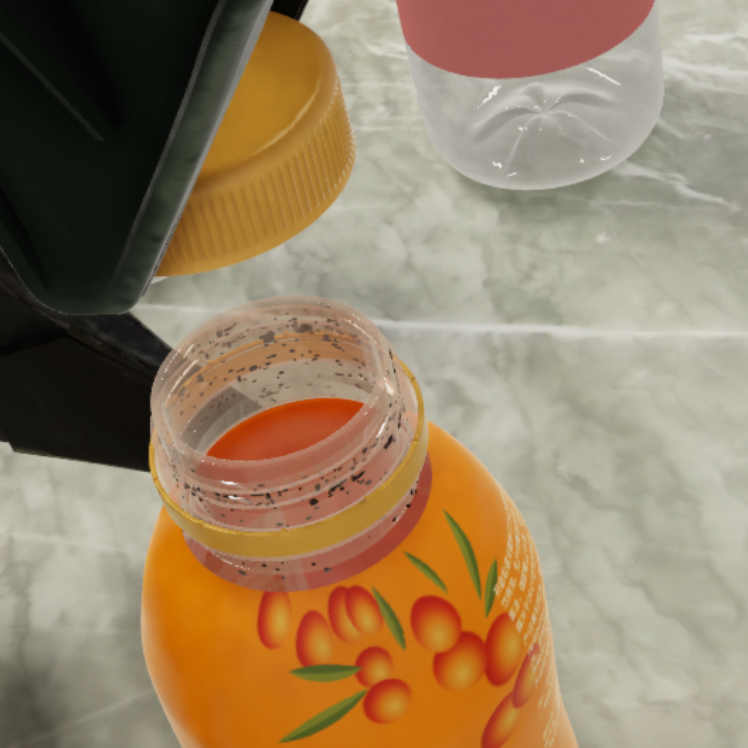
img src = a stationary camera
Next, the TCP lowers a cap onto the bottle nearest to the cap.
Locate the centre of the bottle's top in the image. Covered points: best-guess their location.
(268, 377)
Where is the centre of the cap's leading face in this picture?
(201, 173)
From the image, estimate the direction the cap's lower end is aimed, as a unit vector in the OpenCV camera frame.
[0.19, 0.72, 0.66]
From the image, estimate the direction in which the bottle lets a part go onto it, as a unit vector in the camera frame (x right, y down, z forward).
[0.20, 0.72, 0.67]
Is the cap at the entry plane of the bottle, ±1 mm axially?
No
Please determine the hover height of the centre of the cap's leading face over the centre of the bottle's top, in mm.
34.5 mm
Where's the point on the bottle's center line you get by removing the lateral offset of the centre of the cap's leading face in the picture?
(207, 185)
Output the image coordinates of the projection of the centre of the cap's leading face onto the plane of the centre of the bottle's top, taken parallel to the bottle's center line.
(262, 364)
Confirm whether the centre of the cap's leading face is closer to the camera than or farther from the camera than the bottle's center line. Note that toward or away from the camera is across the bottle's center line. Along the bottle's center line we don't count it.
Farther
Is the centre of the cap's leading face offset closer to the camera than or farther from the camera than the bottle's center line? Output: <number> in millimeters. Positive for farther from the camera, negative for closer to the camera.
2.9
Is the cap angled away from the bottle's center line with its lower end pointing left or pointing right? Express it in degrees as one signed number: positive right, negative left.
-1
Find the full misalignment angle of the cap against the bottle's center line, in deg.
1°
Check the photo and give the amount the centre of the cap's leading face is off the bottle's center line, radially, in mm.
2.9 mm
